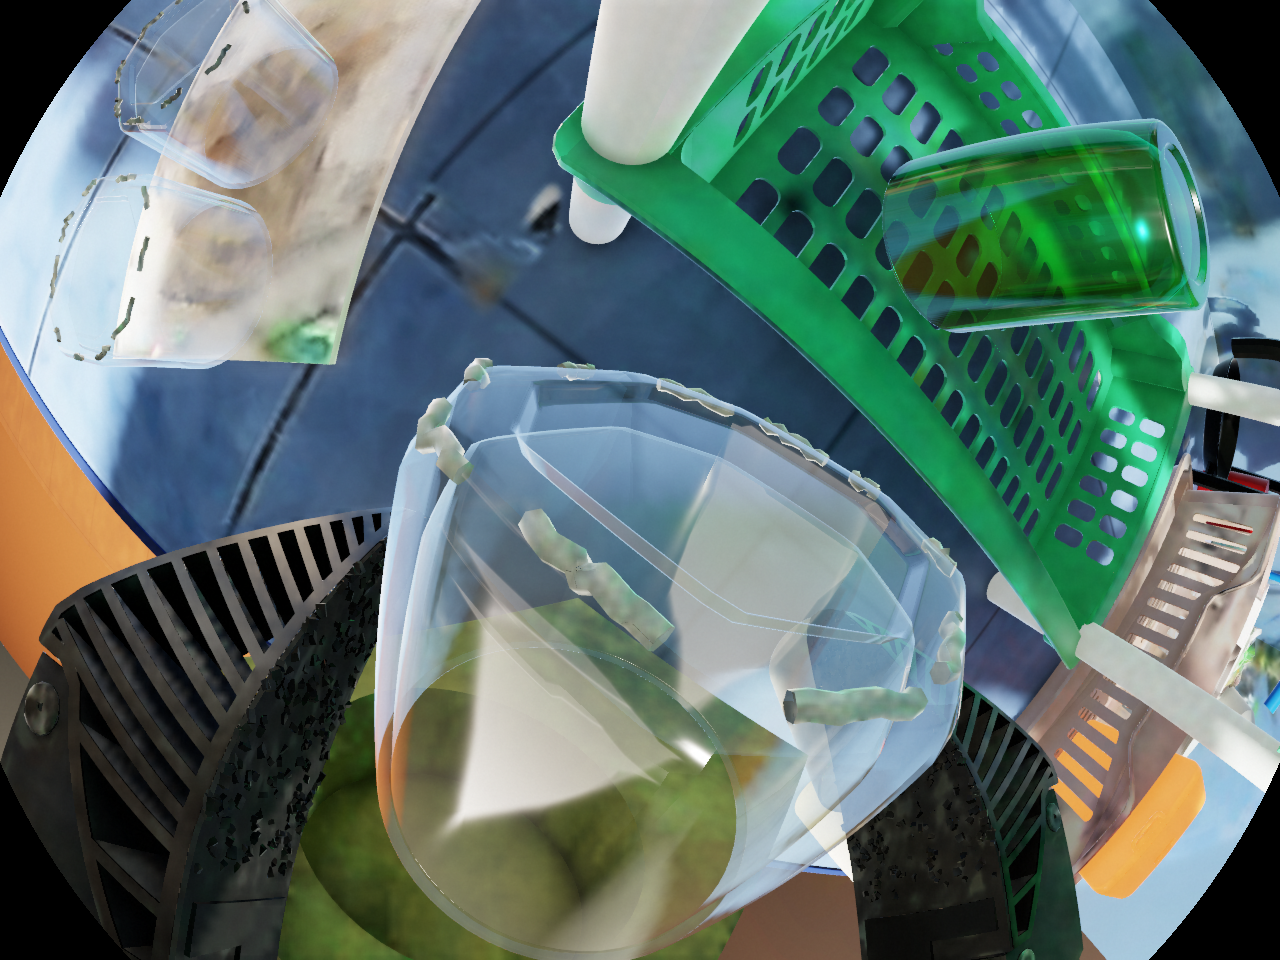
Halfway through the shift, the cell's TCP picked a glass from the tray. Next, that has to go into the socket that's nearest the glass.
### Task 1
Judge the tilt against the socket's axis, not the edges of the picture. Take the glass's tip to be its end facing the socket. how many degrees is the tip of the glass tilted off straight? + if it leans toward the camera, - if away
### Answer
-16°

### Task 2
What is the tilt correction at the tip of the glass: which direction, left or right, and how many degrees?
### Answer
Left, 2°

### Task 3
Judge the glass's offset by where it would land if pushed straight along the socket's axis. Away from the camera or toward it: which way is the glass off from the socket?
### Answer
away

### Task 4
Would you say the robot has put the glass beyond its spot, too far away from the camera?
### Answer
Yes

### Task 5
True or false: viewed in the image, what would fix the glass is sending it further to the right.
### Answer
False

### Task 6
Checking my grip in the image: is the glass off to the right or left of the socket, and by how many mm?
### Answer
Right, 13.8 mm
